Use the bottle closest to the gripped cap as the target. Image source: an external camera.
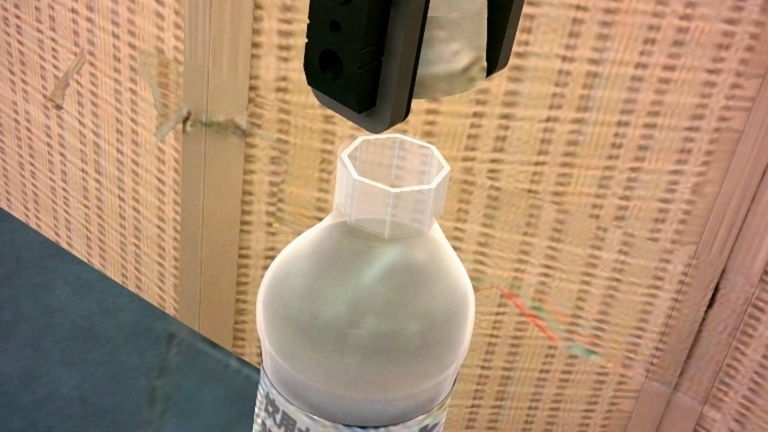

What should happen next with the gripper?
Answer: Tilt the gripped cap's top 7.2° to the right and 5.3° toward the viewer, pivoting on its lower end. Shift the gripped cap 1.2 mm to the left and 2.0 mm away from the viewer. Then slide it straight on.
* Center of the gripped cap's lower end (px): x=414, y=71
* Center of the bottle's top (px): x=395, y=161
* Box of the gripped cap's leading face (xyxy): [342, 47, 486, 99]
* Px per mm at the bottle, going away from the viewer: 2.2
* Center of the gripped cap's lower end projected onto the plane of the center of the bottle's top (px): x=400, y=166
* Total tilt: 8.9°
